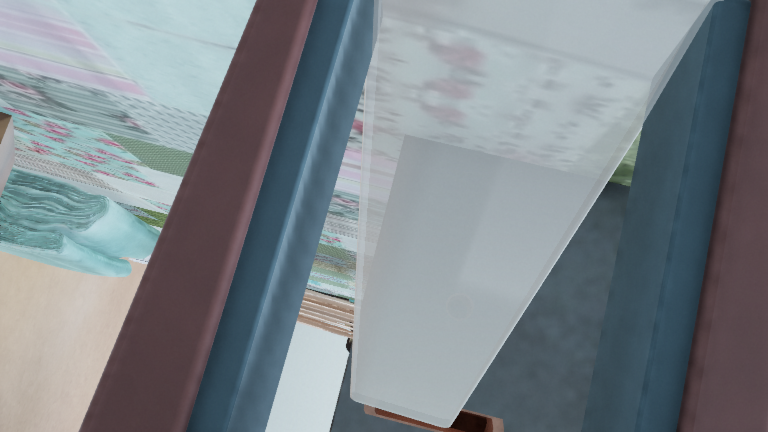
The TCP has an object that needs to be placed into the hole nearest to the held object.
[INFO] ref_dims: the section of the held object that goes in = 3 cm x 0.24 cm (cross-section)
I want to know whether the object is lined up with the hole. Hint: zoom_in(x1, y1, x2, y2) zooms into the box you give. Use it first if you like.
zoom_in(260, 92, 600, 432)
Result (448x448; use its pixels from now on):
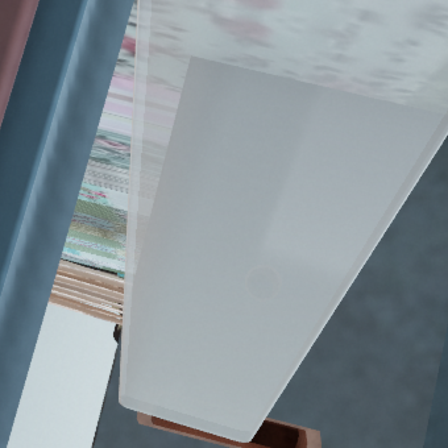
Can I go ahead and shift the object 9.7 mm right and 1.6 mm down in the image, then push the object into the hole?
Not yet. Swing the object's tail end 5.5° left and 16.5° down in the image, pivoting on its leading end. Then make that move, and guide it straight in.
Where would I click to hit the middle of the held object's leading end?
[184, 420]
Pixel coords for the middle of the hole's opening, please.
[229, 427]
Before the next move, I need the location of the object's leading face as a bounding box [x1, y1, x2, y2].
[119, 396, 249, 445]
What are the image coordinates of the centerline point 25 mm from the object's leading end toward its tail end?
[193, 391]
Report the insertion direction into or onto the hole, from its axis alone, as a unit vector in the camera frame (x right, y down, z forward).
[0.04, 0.17, 0.98]
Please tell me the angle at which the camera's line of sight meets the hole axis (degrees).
4.2
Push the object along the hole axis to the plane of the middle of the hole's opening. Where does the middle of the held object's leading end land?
[184, 419]
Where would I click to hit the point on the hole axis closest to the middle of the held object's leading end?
[229, 428]
